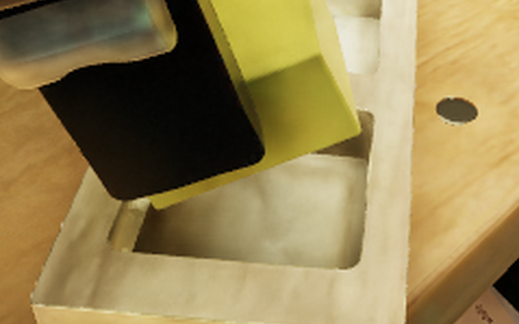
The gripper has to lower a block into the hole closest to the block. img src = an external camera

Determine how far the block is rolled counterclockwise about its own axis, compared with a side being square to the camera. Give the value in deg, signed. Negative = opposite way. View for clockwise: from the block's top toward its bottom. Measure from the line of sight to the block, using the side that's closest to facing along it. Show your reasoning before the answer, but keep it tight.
Across its bottom, its midline runs from [157, 149] to [349, 75]
Square to the camera, that would run from [160, 165] to [341, 60]
So it's rolled about 15° clockwise
Answer: -15
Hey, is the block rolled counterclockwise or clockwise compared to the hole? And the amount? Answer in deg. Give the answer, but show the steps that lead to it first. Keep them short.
Across its bottom, its midline runs from [157, 149] to [349, 75]
Matched to the hole, that would run from [160, 132] to [350, 91]
So it's rolled about 13° counterclockwise
Answer: 13° counterclockwise
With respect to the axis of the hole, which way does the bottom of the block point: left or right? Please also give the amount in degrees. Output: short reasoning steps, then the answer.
Bottom at [252, 112]
10 mm back along its center line: [223, 64]
If it were straight, that would be at [249, 58]
The difference has a component of 26.6 px left
At about 6.91 px/mm, that's 26.6 / 6.91 = 3.8 mm
Its top leans asin(3.8 / 10) = 22° that way, so its bottom points right
Answer: 22° right
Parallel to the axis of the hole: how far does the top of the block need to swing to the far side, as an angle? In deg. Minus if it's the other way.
+2
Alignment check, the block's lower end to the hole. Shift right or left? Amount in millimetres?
0.3 mm left
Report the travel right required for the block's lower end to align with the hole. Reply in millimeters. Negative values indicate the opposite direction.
-0.3
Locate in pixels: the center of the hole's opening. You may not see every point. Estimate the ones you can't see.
[253, 173]
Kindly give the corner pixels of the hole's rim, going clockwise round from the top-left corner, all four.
[166, 92], [375, 111], [359, 273], [102, 250]
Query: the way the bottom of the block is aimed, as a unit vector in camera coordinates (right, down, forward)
[0.31, 0.63, 0.71]
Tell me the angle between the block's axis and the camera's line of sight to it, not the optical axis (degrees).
54
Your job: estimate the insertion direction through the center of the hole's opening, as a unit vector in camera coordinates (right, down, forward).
[-0.07, 0.72, 0.69]
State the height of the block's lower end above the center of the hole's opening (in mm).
13.2
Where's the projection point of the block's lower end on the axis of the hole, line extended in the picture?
[250, 110]
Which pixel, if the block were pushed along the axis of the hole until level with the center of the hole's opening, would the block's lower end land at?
[254, 175]
